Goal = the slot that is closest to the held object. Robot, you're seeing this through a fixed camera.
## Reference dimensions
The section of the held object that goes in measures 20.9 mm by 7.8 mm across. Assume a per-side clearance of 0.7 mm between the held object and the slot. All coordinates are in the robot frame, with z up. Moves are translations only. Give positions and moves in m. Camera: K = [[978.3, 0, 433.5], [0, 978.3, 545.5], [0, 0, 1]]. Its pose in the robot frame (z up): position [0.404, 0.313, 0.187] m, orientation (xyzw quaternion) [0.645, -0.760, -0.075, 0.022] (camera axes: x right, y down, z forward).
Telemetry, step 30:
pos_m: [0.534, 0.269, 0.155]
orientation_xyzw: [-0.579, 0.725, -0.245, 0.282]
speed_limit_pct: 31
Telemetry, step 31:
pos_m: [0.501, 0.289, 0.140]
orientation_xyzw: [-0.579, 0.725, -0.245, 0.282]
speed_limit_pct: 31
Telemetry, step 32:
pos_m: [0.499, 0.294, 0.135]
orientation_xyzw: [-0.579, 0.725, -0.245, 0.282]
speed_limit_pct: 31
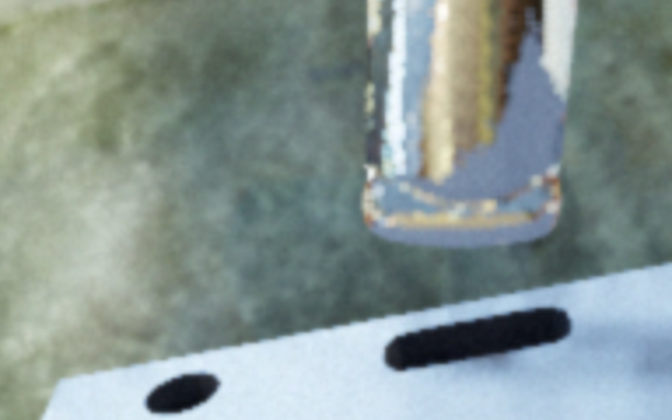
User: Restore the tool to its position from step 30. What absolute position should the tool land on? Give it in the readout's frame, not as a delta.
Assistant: [0.534, 0.269, 0.155]
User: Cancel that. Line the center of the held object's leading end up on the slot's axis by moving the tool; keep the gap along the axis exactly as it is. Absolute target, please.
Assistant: [0.499, 0.294, 0.135]
